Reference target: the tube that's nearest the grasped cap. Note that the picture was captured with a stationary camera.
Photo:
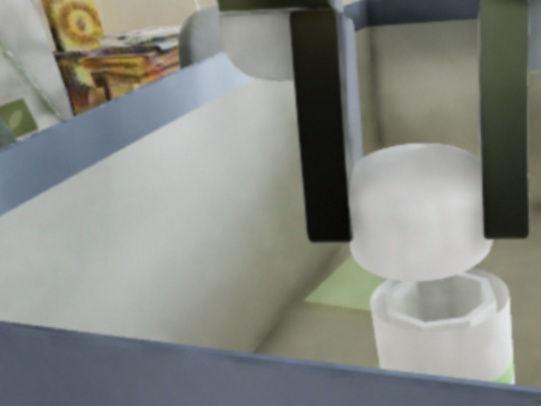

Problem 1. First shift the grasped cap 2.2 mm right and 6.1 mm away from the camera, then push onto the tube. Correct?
No. That move goes the wrong way. Swing the grasped cap's tail end 8 deg away from the camera, pivoting on its leading end. Move the grasped cap 2.2 mm right and 6.1 mm towards the camera. Then push it straight on.
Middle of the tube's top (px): [438, 295]
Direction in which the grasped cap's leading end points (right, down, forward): [0.10, 0.84, 0.54]
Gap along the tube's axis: 7.6 mm
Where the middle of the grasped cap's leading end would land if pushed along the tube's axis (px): [424, 280]
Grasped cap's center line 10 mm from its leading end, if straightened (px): [415, 188]
